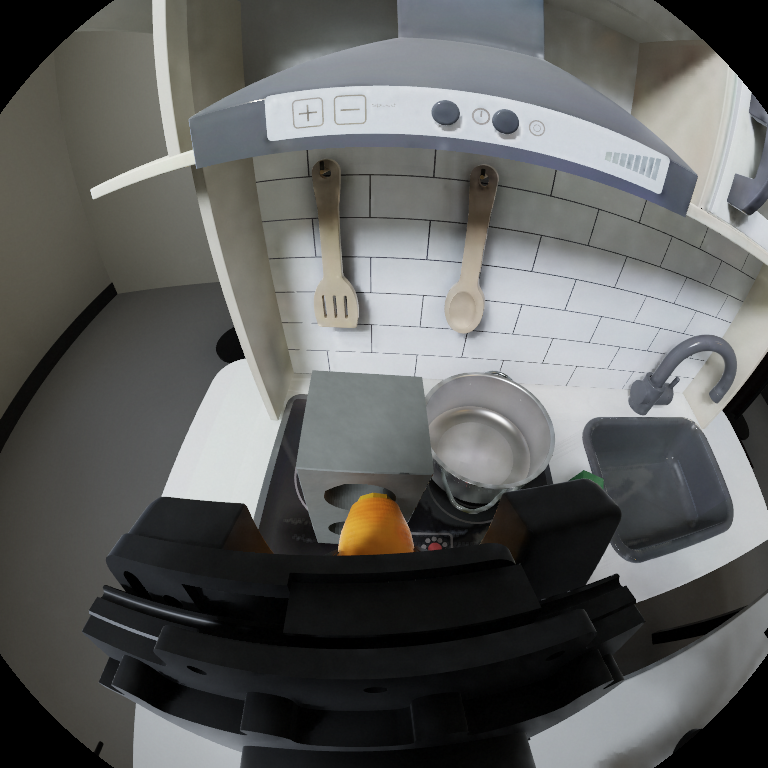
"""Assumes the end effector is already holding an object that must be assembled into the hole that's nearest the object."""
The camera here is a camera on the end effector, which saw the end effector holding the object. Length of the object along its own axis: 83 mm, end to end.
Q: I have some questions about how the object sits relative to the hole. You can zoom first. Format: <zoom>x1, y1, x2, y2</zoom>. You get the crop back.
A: <zoom>310, 400, 510, 600</zoom>
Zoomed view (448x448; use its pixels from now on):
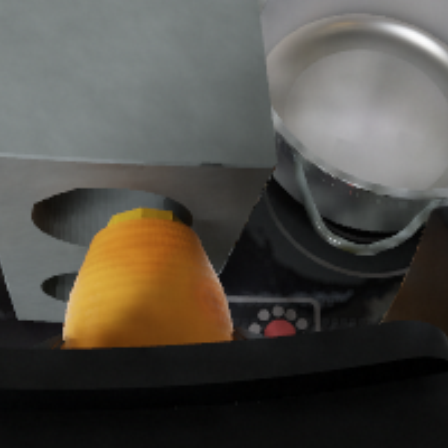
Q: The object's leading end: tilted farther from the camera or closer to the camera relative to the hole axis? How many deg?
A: farther, 8°
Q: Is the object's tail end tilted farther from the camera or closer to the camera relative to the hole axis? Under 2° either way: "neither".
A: closer
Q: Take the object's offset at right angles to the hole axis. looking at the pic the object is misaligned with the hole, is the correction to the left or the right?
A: to the left
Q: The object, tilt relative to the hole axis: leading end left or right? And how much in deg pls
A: left, 1°
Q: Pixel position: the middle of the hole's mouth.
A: [111, 221]
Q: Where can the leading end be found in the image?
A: [144, 227]
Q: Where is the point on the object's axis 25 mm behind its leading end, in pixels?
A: [147, 323]
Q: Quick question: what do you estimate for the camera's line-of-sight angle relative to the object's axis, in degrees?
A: 60°
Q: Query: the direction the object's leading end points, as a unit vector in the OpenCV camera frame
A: [-0.04, -0.63, 0.78]
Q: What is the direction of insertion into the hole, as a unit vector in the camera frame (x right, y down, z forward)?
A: [-0.02, -0.73, 0.68]
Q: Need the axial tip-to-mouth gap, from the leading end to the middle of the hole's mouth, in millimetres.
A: 1.7 mm
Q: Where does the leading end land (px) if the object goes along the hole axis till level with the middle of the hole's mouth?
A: [144, 220]
